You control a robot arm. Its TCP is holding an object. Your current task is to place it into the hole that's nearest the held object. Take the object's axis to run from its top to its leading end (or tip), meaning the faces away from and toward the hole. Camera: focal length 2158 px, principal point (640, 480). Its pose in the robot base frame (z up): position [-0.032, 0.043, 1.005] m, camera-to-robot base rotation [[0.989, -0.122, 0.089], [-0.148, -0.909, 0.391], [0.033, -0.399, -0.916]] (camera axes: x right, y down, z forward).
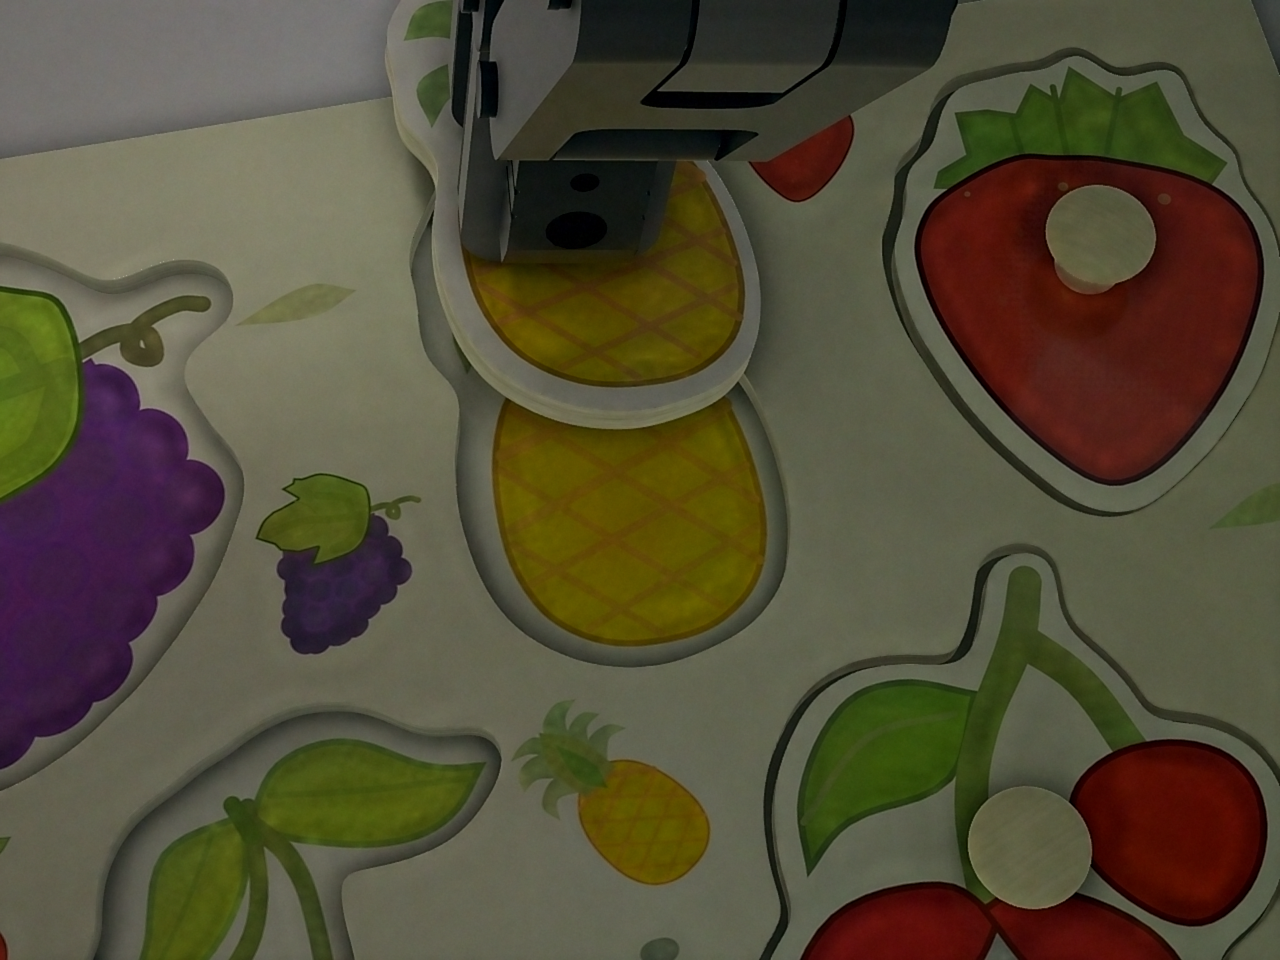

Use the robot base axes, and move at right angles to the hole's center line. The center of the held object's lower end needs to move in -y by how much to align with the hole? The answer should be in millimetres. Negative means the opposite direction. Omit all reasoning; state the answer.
21
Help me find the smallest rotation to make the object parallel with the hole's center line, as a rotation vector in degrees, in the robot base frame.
[7, -8, 0]
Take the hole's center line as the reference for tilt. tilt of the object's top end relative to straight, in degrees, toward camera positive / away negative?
-8°
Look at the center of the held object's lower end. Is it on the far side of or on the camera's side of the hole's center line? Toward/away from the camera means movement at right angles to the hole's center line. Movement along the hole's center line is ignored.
far side
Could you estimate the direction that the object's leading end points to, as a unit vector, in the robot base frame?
[-0.15, -0.12, -0.98]
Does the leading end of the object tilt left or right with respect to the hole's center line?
left
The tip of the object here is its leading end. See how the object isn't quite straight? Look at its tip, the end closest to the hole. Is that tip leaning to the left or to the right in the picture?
Left
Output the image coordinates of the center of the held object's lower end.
(577, 187)
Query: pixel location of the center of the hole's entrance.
(598, 391)
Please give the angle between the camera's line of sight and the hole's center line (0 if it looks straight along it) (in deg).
26
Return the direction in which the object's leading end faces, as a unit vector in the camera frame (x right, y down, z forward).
[-0.16, 0.52, 0.84]
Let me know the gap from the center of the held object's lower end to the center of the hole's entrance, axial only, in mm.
13
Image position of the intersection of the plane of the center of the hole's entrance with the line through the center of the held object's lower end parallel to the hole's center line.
(576, 241)
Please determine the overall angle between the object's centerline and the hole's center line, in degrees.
11
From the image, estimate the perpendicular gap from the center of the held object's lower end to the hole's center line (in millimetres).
21
